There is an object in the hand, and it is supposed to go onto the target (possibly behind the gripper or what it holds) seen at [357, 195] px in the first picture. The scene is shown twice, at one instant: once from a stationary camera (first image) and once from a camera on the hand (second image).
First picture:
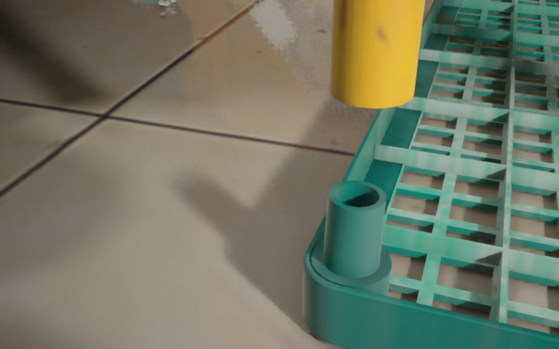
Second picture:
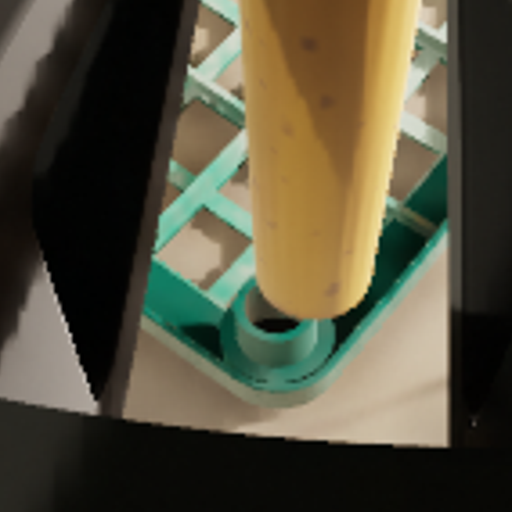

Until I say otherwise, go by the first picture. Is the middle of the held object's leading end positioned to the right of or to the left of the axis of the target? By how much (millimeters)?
1.1 mm right
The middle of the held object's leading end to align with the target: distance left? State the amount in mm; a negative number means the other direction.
1.1
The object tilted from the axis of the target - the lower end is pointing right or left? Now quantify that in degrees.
1 degree right
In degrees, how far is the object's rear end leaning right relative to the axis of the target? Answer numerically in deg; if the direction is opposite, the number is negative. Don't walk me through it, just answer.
-1
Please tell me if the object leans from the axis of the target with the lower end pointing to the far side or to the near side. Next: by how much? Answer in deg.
1 degree to the far side
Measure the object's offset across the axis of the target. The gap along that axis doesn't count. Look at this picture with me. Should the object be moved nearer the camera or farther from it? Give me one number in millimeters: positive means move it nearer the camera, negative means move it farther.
-7.1 mm
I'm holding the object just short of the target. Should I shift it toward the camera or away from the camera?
I should shift it away from the camera.
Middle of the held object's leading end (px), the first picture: x=371, y=91
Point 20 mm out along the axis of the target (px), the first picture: x=363, y=128
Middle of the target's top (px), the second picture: x=275, y=306
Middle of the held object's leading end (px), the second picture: x=313, y=270
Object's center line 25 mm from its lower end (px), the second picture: x=315, y=228
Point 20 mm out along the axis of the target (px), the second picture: x=274, y=278
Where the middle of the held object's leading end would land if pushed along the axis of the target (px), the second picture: x=311, y=316
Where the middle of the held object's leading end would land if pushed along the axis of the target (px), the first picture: x=360, y=209
